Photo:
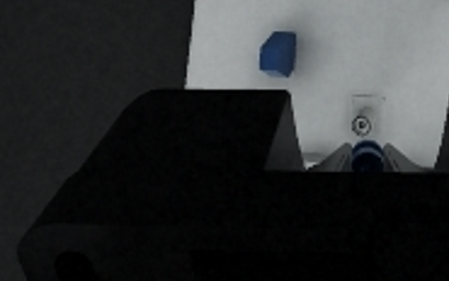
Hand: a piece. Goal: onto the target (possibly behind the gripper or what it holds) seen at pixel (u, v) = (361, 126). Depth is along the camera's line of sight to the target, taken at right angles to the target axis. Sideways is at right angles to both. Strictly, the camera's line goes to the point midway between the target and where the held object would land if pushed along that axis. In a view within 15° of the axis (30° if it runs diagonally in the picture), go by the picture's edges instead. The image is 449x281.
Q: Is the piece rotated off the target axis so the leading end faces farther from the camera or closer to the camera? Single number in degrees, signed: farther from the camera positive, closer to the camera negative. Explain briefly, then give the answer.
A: Leading end at (367, 160)
10 mm back along its center line: (367, 168)
If it were straight, that would be at (362, 171)
The difference has a component of 4.9 px closer to the camera
At about 2.9 px/mm, that's 4.9 / 2.9 = 1.7 mm
Its rear end leans asin(1.7 / 10) = 10° that way, so its leading end points farther from the camera
=> 10
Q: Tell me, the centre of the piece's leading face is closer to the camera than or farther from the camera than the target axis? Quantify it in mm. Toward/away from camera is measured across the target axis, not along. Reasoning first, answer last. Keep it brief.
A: Leading end at (367, 160), target at (361, 126)
Gap along the axis ≈ 21.8 mm
Pushed straight on, it lands at (376, 140)
Its miss has a component of 2.6 px farther from the camera
Scale that way ≈ 2.34 px/mm
Offset = 2.6 / 2.34 = 1.1 mm
=> Farther, 1.1 mm
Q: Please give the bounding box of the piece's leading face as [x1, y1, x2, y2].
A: [349, 139, 386, 182]
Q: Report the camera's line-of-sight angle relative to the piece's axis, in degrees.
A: 15°
